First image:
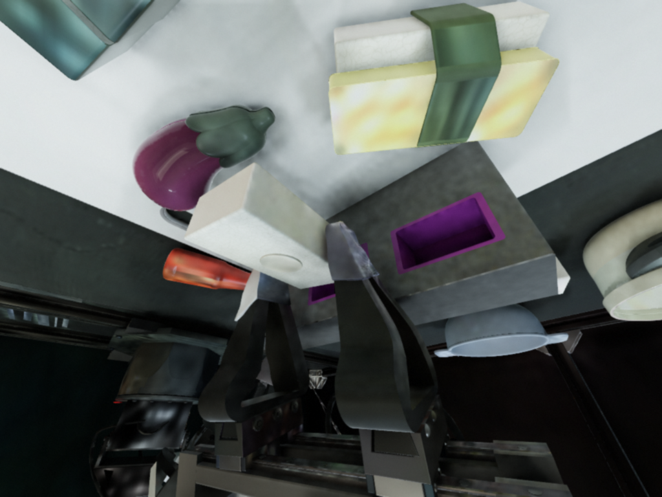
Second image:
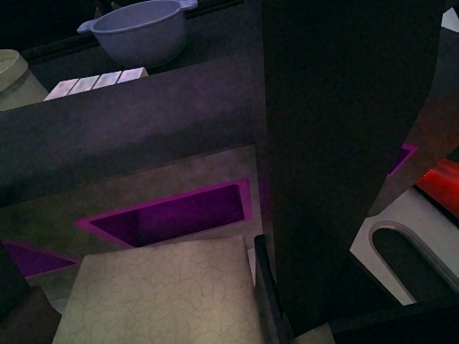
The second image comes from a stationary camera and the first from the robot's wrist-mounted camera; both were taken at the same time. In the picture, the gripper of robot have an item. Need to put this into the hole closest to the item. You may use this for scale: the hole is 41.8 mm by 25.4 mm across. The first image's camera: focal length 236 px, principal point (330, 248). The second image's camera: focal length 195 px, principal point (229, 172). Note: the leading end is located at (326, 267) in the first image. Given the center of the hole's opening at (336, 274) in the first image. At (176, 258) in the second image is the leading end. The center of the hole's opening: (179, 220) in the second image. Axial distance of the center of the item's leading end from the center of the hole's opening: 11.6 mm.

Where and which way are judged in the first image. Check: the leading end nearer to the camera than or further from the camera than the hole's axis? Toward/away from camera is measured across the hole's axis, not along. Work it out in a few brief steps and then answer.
The first image: leading end at (326, 267), hole at (336, 274)
The second image: leading end at (176, 258), hole at (179, 220)
Let g be the gap along the axis, d the offset away from the first image's camera, and s the offset downward in the first image
s ≈ -0.3 mm
In the first image it looks 7.4 mm out along the axis: 0.73 g + 0.69 d = 7.4
In the second image it looks -1.5 mm across the axis (right is positive): 0.9 d + 0.44 s = -1.5
Solving: g = 11.6 mm, d = -1.5 mm
So: Nearer

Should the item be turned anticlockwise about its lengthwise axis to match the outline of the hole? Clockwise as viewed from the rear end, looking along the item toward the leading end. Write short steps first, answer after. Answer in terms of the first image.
Across its leading end, its midline runs from (325, 285) to (327, 251)
Matched to the hole, that would run from (327, 284) to (325, 251)
So it's rolled about 7° clockwise
So: Yes

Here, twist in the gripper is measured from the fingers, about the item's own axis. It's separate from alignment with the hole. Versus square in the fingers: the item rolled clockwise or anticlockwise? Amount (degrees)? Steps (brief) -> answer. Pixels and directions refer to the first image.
Across its leading end, its midline runs from (325, 285) to (327, 251)
Square in the fingers, that would run from (327, 284) to (325, 251)
So it's rolled about 7° clockwise
So: 7° clockwise

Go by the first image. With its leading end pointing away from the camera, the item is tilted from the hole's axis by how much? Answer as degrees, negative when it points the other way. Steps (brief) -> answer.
If it were straight, the item would be seen about 49° from end-on
It's seen about 43° from end-on
Its rear end leans 49 - 43 = 6° nearer to the camera, so its leading end points further from the camera
So: 6

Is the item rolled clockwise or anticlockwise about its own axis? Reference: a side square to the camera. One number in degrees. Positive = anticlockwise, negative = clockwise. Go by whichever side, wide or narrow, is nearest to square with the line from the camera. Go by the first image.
35

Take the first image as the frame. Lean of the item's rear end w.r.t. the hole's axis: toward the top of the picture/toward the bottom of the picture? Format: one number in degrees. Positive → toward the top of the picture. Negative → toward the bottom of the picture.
-1
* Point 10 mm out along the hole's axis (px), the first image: (326, 268)
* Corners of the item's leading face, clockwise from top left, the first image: (304, 257), (354, 243), (354, 279), (300, 289)
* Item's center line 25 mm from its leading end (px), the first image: (298, 250)
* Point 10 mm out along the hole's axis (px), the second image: (181, 252)
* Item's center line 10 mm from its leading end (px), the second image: (173, 299)
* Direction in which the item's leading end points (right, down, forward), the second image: [-0.13, -0.72, 0.68]
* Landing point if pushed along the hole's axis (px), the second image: (174, 220)
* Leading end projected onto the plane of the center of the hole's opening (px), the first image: (338, 275)

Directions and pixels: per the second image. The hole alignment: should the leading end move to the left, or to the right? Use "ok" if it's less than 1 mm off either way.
Right

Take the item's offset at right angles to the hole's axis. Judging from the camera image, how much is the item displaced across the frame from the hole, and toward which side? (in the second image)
1.5 mm toward the left
